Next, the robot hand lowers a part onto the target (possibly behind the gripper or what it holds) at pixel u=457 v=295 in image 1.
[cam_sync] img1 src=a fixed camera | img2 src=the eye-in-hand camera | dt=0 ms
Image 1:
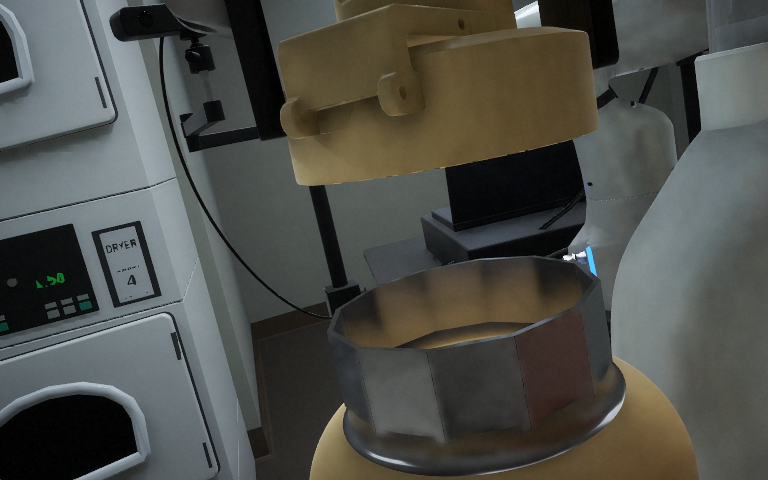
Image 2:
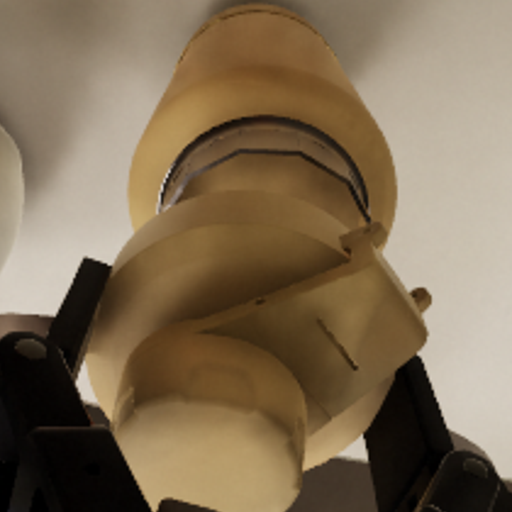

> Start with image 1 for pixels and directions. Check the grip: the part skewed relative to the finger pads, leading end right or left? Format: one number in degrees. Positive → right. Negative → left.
-1

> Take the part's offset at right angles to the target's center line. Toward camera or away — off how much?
6 mm away from the camera.
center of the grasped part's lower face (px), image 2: (243, 322)
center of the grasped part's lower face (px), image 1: (443, 154)
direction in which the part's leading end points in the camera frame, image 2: [0.06, -0.28, 0.96]
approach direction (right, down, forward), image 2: [0.04, -0.29, 0.95]
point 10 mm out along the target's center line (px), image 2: (265, 269)
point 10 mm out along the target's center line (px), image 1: (449, 254)
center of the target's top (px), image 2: (265, 253)
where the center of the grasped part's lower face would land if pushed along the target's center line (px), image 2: (244, 263)
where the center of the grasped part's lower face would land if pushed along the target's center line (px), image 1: (469, 286)
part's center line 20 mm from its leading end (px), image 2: (240, 367)
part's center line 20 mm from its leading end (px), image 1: (428, 67)

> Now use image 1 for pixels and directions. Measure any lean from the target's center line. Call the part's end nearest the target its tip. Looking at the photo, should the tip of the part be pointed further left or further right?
It should be pointed further right.

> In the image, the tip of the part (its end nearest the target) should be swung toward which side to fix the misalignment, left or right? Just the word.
right

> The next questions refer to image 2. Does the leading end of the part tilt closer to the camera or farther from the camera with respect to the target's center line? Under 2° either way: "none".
none

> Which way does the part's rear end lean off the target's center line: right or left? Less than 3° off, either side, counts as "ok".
ok
